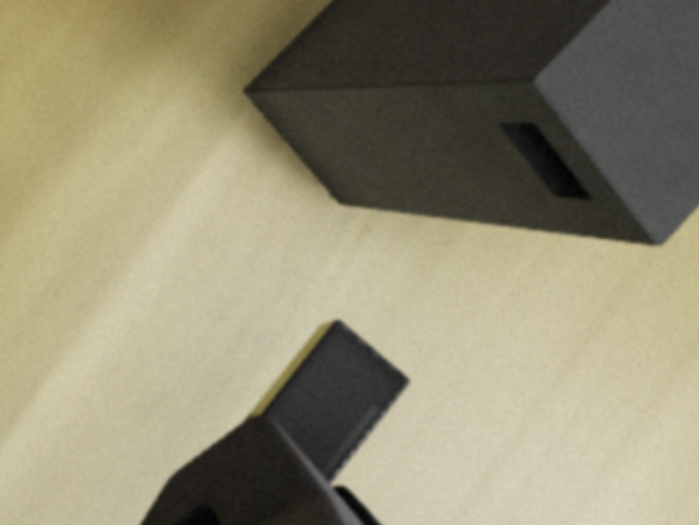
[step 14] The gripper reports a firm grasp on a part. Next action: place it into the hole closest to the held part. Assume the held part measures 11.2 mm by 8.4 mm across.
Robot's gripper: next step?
Tilt the part's tail end 5° left, pivoting on its leading end. Twist it 13° clockwise, as seen from its tail end. Shift the part 3 mm to the near side. Then guide it straight in.
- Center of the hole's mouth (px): (544,161)
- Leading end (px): (366,351)
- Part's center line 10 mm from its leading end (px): (313,418)
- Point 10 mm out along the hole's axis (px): (487,221)
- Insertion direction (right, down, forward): [0.68, -0.72, 0.14]
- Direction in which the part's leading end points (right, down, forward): [0.61, -0.78, 0.14]
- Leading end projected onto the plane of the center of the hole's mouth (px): (540,168)
